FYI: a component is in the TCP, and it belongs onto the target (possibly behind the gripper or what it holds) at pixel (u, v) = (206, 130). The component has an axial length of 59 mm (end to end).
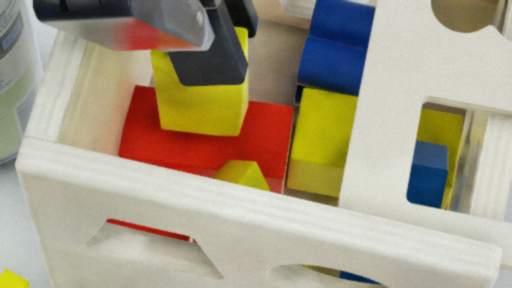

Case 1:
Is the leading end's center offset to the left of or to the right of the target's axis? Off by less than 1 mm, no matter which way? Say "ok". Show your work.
Leading end at (204, 116), target at (206, 130)
Gap along the axis ≈ 11.7 mm
Pushed straight on, it lands at (204, 130)
Its miss has a component of 1.7 px to the left
Scale that way ≈ 2.82 px/mm
Offset = 1.7 / 2.82 = 0.6 mm
Answer: ok

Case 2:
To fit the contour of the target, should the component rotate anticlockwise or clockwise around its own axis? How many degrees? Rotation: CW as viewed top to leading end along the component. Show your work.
Across its leading end, its midline runs from (163, 112) to (245, 121)
Matched to the target, that would run from (163, 111) to (245, 122)
So it's rolled about 1° anticlockwise
Answer: clockwise, 1°

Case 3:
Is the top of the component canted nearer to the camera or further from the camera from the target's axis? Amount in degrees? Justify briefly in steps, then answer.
If it were straight, the component would be seen about 24° from end-on
It's seen about 24° from end-on
Its top leans 24 - 24 = 0°
Answer: 0°

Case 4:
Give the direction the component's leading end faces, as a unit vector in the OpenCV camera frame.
[-0.01, 0.38, 0.92]

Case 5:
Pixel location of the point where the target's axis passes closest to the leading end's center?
(206, 116)

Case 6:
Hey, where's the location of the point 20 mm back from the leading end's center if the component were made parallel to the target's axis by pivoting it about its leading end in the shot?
(204, 92)
